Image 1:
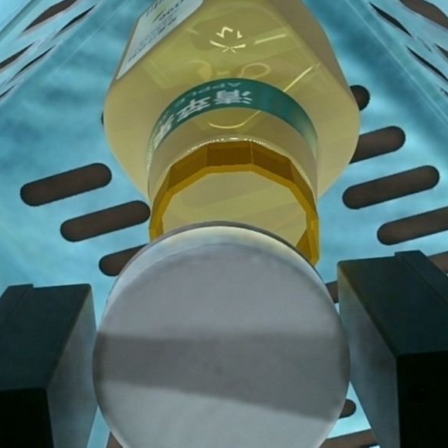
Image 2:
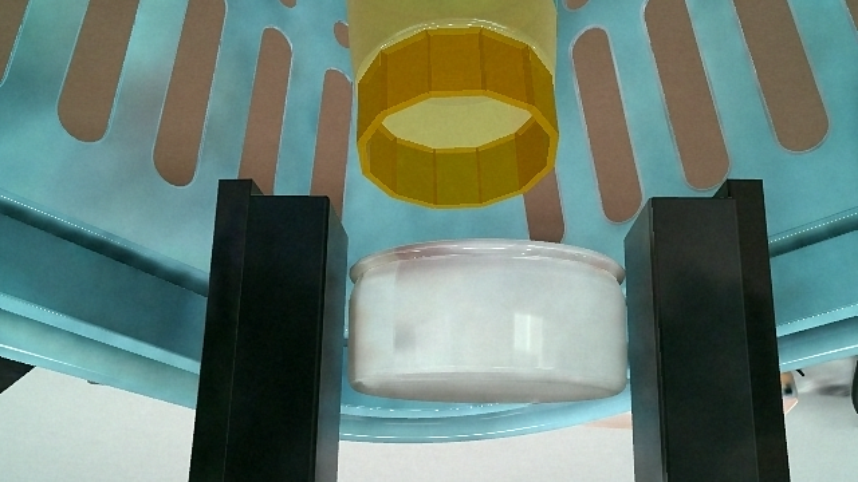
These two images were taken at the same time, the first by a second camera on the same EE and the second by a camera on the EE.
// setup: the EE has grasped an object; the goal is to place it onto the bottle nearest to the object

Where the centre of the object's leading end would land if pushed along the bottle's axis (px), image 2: (477, 138)
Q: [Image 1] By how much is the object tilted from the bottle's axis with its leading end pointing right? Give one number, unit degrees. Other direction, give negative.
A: -2
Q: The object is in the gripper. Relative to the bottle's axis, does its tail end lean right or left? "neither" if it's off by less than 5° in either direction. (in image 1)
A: neither
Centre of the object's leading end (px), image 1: (218, 335)
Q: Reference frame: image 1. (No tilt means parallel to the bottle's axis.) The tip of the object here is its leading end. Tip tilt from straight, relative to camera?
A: 15° away from the camera.
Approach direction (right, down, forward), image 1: [0.03, -0.41, 0.91]
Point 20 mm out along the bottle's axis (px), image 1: (235, 297)
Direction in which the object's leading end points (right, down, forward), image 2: [0.02, -0.96, 0.26]
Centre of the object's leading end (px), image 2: (485, 273)
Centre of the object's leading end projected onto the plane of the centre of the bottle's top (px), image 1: (219, 264)
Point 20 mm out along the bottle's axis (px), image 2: (462, 263)
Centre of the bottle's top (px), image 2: (457, 155)
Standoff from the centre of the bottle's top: 24.3 mm
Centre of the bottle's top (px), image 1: (234, 243)
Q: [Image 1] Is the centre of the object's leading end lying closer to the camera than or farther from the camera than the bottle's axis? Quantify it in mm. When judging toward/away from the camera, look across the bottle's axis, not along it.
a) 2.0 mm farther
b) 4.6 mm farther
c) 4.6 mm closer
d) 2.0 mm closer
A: b
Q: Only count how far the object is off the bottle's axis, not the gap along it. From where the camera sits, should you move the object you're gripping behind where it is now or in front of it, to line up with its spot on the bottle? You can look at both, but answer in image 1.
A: In front
